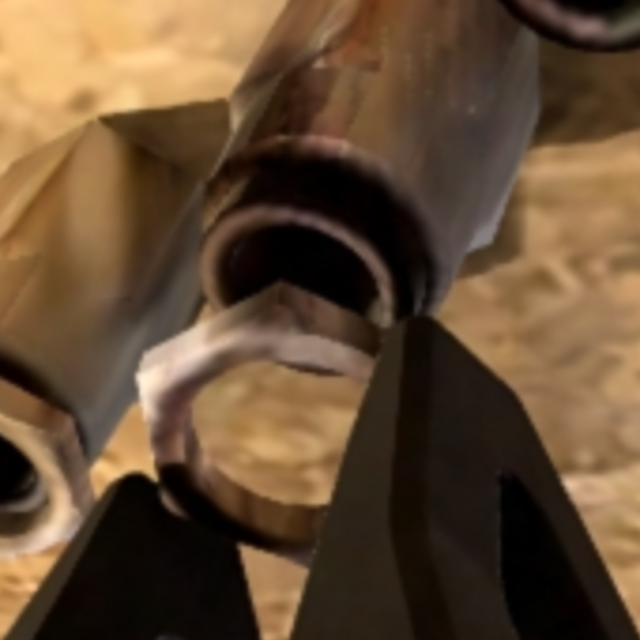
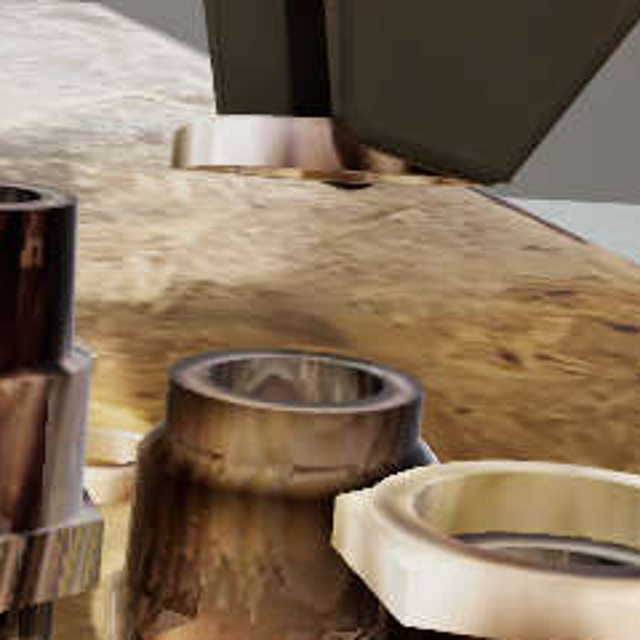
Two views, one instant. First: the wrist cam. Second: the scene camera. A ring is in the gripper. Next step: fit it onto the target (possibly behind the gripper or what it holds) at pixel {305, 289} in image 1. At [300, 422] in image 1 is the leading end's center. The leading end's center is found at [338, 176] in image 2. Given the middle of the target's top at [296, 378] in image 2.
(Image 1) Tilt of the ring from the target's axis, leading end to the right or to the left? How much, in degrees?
7° left

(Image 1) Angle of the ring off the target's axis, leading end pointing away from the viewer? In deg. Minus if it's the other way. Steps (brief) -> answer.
Leading end at [300, 422]
10 mm back along its center line: [283, 498]
If it were straight, that would be at [264, 503]
The difference has a component of 11.1 px toward the viewer
At about 7.84 px/mm, that's 11.1 / 7.84 = 1.4 mm
Its rear end leans asin(1.4 / 10) = 8° that way, so its leading end points away from the viewer
Answer: +8

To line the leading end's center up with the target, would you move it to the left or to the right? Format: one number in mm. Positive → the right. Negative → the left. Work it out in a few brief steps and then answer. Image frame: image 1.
Leading end at [300, 422], target at [305, 289]
Gap along the axis ≈ 16.5 mm
Pushed straight on, it lands at [353, 302]
Its miss has a component of 49.9 px to the right
Scale that way ≈ 10.79 px/mm
Offset = 49.9 / 10.79 = 4.6 mm
Answer: -4.6
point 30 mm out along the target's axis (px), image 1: [195, 516]
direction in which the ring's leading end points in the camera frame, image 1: [0.11, -0.67, 0.74]
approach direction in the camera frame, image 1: [0.28, -0.71, 0.65]
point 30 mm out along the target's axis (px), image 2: [327, 17]
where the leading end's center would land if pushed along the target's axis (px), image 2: [322, 368]
